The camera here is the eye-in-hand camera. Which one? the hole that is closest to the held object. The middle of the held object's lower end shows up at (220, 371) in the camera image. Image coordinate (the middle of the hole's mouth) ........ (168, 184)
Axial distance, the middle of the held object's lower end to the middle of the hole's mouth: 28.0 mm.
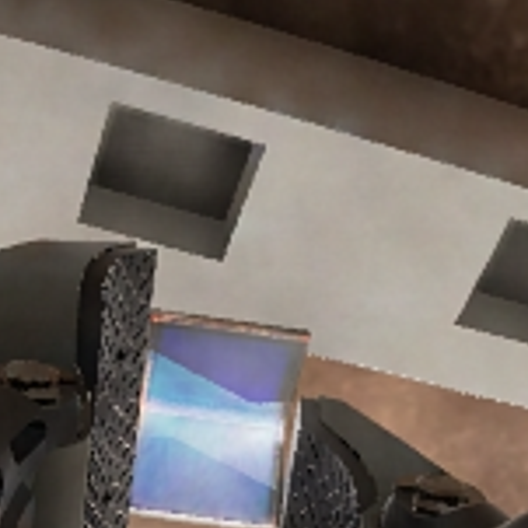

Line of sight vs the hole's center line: 32 degrees
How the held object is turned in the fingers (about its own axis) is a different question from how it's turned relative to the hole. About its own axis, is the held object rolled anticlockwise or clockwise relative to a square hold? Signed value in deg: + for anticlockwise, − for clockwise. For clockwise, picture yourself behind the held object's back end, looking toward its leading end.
-2
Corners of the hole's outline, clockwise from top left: (111, 101), (266, 145), (222, 262), (76, 222)
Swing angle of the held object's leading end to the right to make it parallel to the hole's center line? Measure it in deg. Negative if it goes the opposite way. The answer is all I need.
0
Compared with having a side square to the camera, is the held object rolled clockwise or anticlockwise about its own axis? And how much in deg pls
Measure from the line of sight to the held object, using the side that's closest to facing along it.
6 degrees clockwise
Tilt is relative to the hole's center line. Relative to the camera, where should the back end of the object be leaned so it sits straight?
Toward the camera
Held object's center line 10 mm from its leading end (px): (216, 425)
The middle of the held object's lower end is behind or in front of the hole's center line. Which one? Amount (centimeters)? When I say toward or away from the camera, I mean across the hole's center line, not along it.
1.18 cm behind
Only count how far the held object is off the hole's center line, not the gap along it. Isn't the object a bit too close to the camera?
No
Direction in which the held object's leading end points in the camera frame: [0.06, -0.58, 0.81]
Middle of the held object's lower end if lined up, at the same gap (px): (152, 296)
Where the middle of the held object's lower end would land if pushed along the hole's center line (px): (226, 254)
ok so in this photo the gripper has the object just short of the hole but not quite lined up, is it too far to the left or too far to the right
too far to the right
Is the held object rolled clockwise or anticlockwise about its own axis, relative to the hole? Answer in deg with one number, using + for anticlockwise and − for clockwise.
+8
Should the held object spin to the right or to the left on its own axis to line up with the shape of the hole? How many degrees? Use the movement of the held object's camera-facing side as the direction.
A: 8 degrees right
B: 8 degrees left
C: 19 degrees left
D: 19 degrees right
A
